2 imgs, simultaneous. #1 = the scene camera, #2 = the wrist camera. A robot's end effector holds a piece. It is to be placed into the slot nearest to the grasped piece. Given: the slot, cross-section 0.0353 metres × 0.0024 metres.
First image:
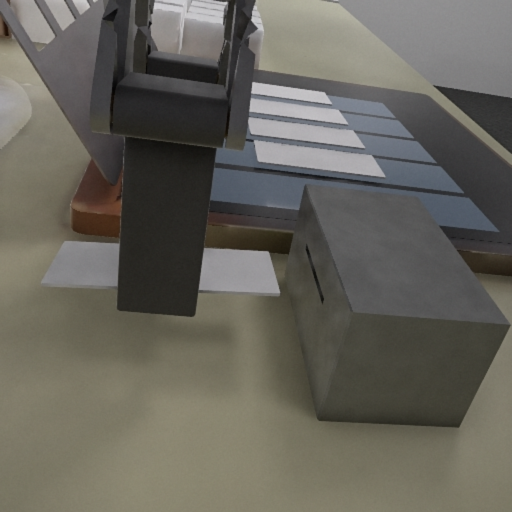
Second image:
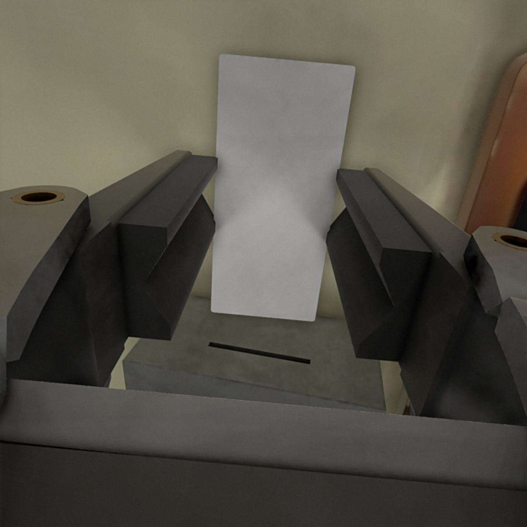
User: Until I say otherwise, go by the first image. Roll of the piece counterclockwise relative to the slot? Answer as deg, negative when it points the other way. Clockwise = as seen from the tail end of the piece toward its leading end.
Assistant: 8
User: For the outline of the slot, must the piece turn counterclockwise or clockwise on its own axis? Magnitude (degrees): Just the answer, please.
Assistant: Clockwise, 8 deg
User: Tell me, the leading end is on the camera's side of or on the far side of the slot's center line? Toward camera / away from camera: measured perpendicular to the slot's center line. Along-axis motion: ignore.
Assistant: Far side
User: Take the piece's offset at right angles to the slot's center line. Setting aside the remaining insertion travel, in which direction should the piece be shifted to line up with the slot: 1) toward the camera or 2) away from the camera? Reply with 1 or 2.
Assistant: 1
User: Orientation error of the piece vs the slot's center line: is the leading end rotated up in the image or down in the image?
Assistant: Up
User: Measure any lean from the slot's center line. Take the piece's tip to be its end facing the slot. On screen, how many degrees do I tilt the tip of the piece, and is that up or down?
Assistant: 2°, down
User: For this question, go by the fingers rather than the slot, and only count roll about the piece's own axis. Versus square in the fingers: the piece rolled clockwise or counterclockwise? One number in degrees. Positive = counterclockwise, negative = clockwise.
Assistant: 0
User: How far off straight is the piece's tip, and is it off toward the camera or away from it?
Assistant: 2°, toward the camera
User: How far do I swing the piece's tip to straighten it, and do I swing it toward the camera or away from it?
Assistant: 2°, away from the camera
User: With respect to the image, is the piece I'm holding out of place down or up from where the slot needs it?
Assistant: down
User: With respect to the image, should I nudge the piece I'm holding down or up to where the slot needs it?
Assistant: up
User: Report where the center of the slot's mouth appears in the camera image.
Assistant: (314, 271)
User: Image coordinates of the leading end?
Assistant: (274, 272)
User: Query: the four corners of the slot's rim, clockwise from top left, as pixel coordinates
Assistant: (306, 242), (324, 299), (322, 305), (305, 248)
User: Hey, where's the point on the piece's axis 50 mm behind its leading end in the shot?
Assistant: (128, 265)
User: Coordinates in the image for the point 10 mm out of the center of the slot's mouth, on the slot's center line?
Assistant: (286, 269)
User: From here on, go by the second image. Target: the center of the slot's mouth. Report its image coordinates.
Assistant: (258, 352)
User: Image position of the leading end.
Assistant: (262, 315)
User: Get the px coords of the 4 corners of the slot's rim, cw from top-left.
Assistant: (209, 341), (310, 359), (310, 364), (207, 346)
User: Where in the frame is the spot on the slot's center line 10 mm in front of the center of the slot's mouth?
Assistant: (260, 328)
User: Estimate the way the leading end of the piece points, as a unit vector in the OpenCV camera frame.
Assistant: [-0.08, 0.91, 0.40]
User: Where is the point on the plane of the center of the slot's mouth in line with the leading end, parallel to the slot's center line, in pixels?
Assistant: (260, 349)
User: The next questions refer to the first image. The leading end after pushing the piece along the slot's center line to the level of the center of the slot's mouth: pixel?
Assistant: (312, 275)
